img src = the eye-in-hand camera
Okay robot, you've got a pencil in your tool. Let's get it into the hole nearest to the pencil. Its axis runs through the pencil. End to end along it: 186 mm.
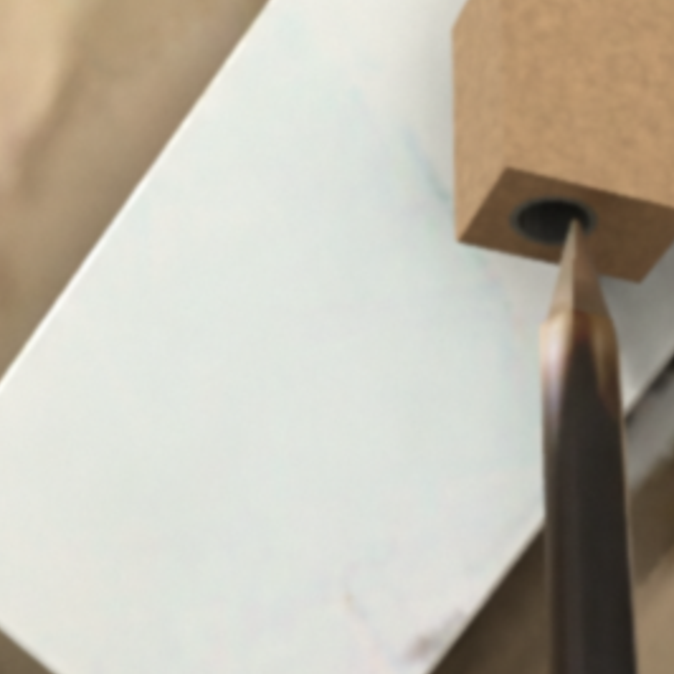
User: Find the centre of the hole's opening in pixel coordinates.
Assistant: (553, 221)

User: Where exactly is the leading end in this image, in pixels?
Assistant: (575, 222)

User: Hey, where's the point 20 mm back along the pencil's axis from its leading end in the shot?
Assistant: (581, 375)

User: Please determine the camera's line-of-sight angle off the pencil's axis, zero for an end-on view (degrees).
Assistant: 44

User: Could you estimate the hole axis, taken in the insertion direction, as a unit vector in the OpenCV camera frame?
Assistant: [-0.04, -0.90, 0.44]

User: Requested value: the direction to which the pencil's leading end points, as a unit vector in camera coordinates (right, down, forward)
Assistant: [-0.03, -0.81, 0.59]

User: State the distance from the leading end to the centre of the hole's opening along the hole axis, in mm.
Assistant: 0.3

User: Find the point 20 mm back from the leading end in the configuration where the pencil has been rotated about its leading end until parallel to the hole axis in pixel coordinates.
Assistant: (584, 396)

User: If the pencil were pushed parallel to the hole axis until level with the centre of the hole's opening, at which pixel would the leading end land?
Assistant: (575, 219)

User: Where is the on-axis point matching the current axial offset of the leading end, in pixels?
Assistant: (553, 223)

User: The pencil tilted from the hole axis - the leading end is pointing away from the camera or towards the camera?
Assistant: Away

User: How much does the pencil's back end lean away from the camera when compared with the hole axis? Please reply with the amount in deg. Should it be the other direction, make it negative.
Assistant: -10

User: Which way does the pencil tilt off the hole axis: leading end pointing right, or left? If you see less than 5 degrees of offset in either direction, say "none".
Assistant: none
